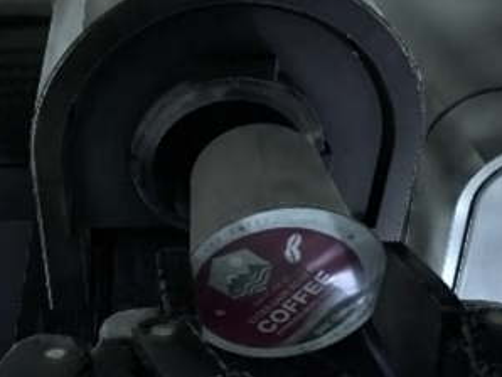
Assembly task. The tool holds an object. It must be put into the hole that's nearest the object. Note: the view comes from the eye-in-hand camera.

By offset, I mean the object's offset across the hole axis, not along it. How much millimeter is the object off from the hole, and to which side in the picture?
7 mm to the right
